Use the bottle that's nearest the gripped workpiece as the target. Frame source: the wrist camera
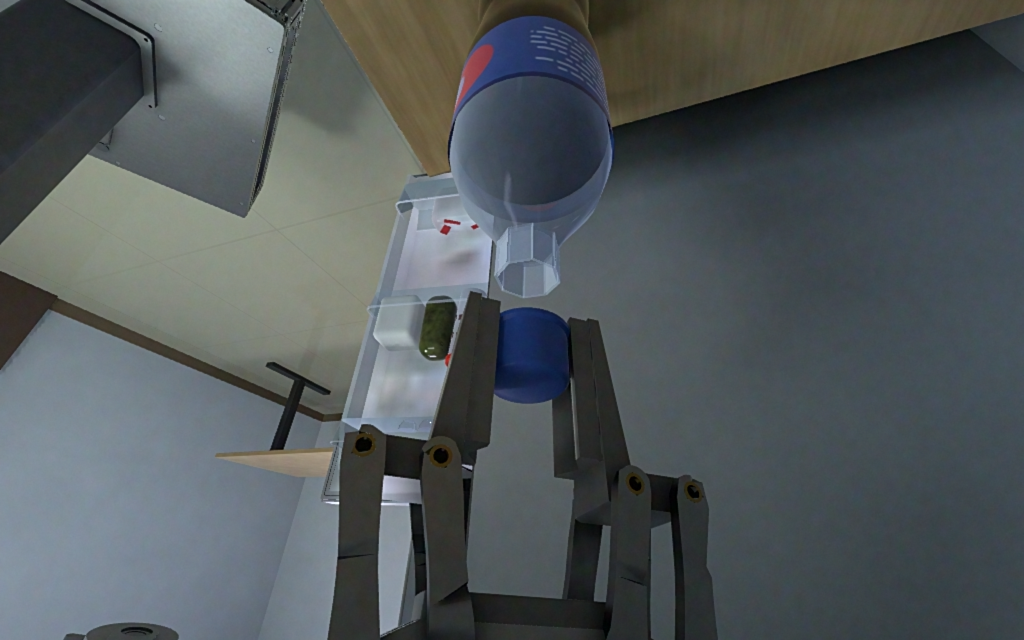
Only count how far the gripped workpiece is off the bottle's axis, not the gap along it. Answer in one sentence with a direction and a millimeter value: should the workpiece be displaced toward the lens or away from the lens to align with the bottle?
It should be displaced 3.9 mm toward the lens.

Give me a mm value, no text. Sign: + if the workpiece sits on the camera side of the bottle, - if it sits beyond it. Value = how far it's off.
-3.9

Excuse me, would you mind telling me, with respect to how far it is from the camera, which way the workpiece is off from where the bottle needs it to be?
Too far from the camera

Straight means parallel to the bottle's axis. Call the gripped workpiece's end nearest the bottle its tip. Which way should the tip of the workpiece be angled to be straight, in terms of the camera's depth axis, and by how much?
Toward the camera, 8°

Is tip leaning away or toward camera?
away
